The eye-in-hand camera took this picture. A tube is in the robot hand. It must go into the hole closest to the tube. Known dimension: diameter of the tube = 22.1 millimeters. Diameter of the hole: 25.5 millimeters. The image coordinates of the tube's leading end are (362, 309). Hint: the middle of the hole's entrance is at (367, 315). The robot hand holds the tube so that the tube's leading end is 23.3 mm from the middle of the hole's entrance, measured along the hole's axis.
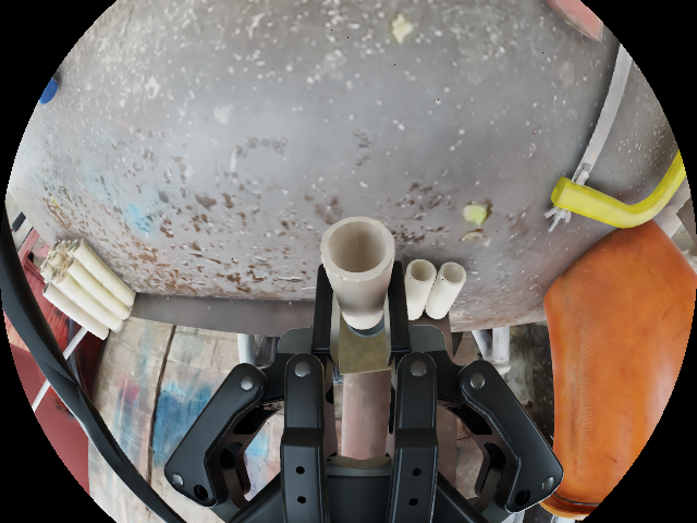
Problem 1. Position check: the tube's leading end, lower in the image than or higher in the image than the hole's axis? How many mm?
0.5 mm lower
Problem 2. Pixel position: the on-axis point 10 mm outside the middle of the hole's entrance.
(367, 312)
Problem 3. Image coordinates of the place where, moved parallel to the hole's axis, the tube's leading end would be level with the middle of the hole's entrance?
(363, 316)
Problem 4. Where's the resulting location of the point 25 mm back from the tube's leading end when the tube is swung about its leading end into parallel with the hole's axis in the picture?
(361, 298)
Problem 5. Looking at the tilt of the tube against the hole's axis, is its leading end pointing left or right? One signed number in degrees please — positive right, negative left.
0
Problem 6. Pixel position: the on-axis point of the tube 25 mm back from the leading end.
(361, 292)
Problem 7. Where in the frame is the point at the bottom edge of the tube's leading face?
(362, 329)
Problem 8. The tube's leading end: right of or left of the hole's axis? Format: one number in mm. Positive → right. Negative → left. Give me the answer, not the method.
-2.3
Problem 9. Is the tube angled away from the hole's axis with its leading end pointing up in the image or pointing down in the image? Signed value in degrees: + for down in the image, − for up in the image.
6
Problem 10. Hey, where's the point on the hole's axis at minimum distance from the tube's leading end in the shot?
(367, 308)
